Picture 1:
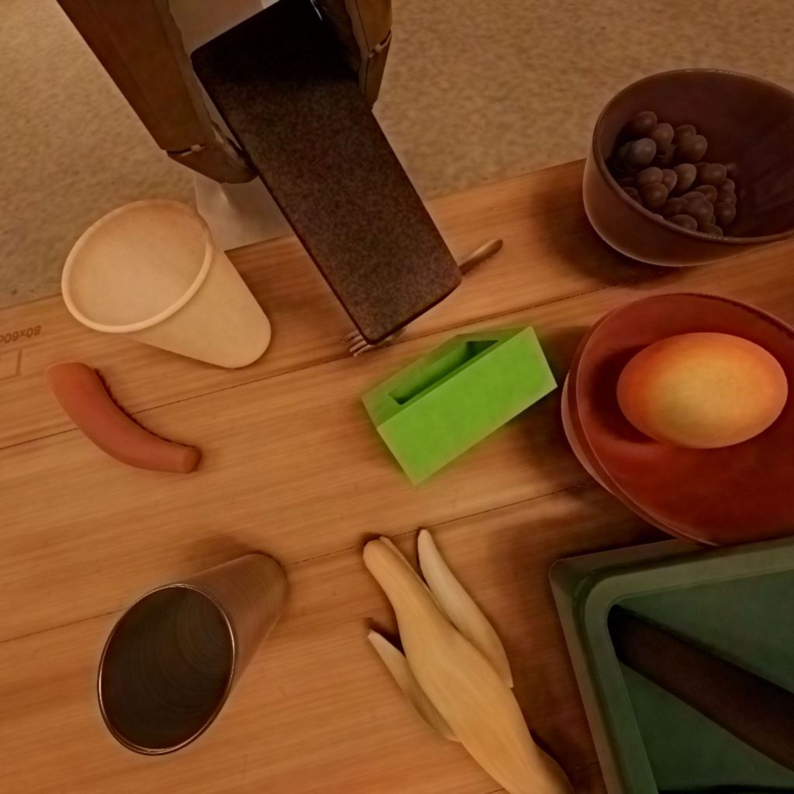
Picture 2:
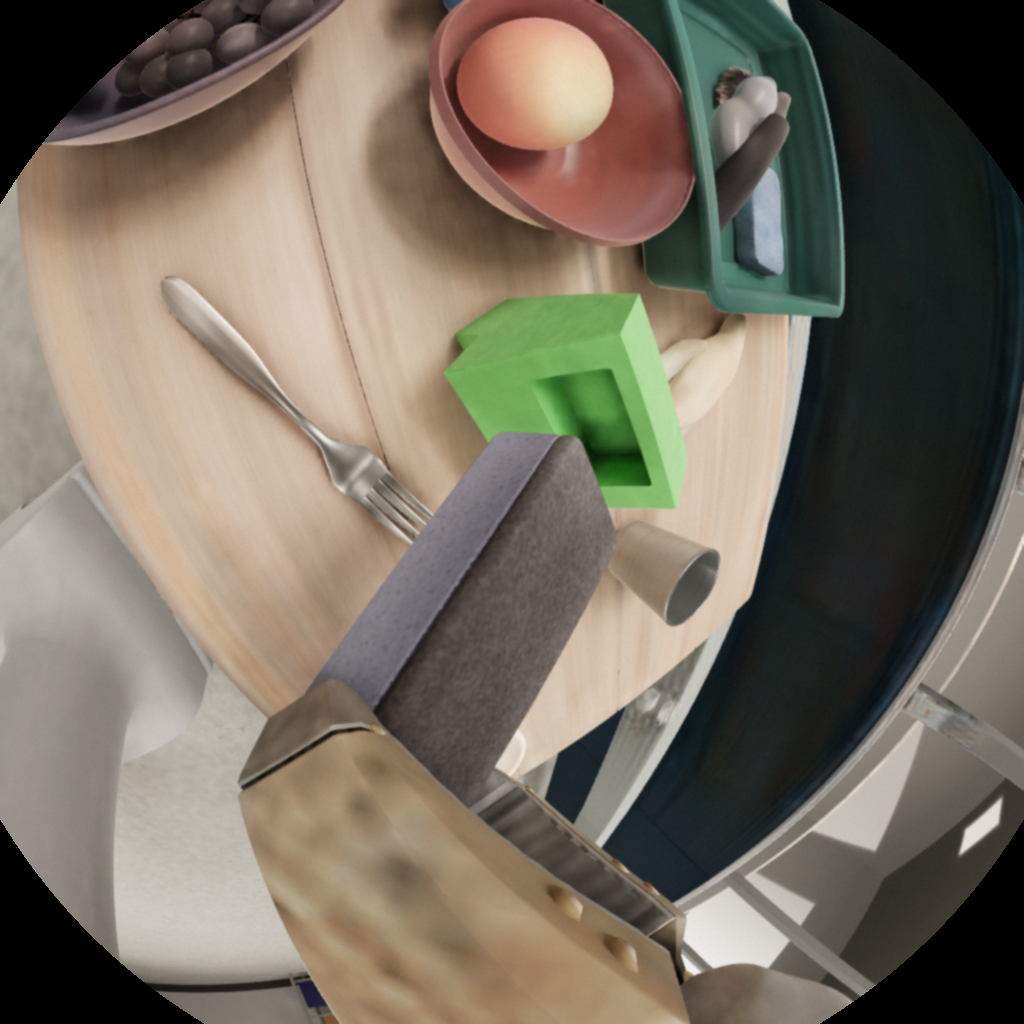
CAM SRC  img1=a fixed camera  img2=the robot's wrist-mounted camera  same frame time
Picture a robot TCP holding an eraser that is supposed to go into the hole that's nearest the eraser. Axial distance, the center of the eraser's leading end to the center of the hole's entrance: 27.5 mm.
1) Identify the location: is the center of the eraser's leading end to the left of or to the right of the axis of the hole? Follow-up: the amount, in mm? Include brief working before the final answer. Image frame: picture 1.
Leading end at (413,319), hole at (438,369)
Gap along the axis ≈ 27.5 mm
Pushed straight in, it lands at (440,367)
Its miss has a component of 2.4 px to the right
Scale that way ≈ 2.01 px/mm
Offset = 2.4 / 2.01 = 1.2 mm
Answer: 1.2 mm right
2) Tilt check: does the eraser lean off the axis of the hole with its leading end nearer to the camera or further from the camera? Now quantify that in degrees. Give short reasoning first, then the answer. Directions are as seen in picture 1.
If it were straight, the eraser would be seen about 87° from end-on
It's seen about 94° from end-on
Its rear end leans 94 - 87 = 7° further from the camera, so its leading end points nearer to the camera
Answer: 7° nearer
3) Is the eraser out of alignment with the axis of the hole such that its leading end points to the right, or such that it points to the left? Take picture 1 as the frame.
right
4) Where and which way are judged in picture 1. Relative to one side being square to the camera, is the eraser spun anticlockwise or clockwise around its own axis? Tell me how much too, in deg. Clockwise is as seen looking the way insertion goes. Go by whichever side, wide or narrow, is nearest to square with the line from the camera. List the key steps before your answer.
Across its leading end, its midline runs from (371,345) to (454,292)
Square to the camera, that would run from (372,346) to (457,290)
So it's rolled about 13° anticlockwise
Answer: 13° anticlockwise
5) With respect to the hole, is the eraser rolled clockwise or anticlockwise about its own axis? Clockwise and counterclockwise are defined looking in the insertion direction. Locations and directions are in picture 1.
clockwise
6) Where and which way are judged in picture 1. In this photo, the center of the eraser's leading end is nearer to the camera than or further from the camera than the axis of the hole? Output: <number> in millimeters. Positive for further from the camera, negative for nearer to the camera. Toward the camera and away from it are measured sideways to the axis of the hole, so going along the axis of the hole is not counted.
1.5
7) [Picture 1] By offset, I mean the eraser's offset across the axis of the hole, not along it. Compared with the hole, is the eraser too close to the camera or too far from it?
Too far
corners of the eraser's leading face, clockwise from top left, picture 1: (371,343), (464,283), (446,300), (371,348)
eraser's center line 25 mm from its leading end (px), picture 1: (385,272)
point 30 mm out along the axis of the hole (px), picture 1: (408,315)
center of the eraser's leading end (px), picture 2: (566,485)
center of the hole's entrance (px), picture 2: (594,435)
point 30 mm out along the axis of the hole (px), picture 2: (568,494)
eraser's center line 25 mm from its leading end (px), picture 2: (529,545)
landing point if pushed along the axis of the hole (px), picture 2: (590,432)
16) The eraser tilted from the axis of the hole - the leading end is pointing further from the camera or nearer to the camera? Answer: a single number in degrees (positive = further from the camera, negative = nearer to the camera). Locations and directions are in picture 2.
-5
